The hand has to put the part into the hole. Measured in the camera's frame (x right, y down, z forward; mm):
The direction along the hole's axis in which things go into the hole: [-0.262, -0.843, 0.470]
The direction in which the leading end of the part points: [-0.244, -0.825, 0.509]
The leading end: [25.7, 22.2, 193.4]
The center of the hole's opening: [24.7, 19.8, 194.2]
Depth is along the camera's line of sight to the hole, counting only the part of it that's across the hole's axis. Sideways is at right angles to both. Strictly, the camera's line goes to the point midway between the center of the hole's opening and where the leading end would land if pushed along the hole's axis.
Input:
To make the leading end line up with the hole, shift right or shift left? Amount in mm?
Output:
Left, 0.2 mm

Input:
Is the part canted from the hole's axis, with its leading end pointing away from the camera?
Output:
Yes

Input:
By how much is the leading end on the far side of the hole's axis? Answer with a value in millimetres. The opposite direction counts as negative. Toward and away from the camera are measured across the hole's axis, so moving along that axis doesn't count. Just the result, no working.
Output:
0.5

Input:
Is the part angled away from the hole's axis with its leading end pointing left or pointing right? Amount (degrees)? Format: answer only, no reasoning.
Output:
0°
